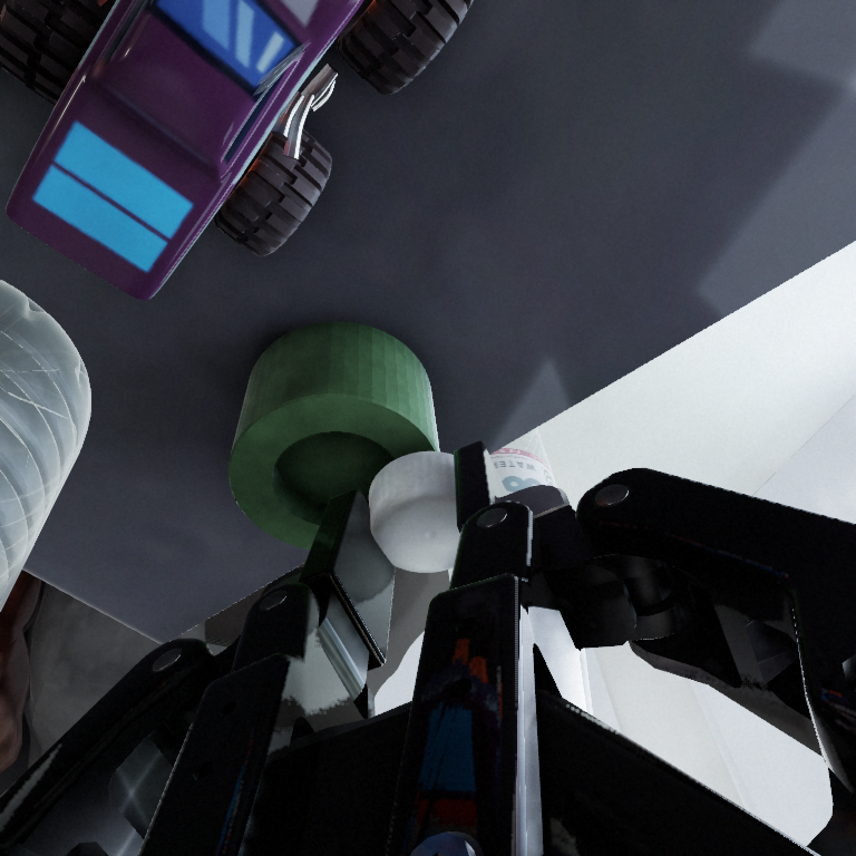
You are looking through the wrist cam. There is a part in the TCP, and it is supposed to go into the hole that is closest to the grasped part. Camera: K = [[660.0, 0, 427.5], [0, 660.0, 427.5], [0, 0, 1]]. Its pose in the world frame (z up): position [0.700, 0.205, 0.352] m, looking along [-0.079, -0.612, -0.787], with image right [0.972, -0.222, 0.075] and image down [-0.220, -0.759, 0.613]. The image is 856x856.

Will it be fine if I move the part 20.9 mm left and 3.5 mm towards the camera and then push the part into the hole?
Yes. It's already straight, so go ahead.

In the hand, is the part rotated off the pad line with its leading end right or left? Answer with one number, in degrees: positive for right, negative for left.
2

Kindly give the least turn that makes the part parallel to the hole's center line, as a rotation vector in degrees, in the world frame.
[0, 0, 0]

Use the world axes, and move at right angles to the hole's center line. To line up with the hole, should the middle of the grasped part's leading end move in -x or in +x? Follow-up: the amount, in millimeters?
-x, 19.4 mm

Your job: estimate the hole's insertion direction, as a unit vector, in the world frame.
[0.00, 0.00, -1.00]

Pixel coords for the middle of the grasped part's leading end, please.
(426, 495)

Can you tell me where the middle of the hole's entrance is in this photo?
(336, 482)

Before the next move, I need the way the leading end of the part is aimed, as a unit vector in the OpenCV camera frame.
[-0.08, -0.61, 0.79]

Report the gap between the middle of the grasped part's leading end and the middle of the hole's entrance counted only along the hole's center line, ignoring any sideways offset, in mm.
2.0 mm

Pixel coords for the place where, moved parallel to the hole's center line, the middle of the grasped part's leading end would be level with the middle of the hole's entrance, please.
(425, 490)
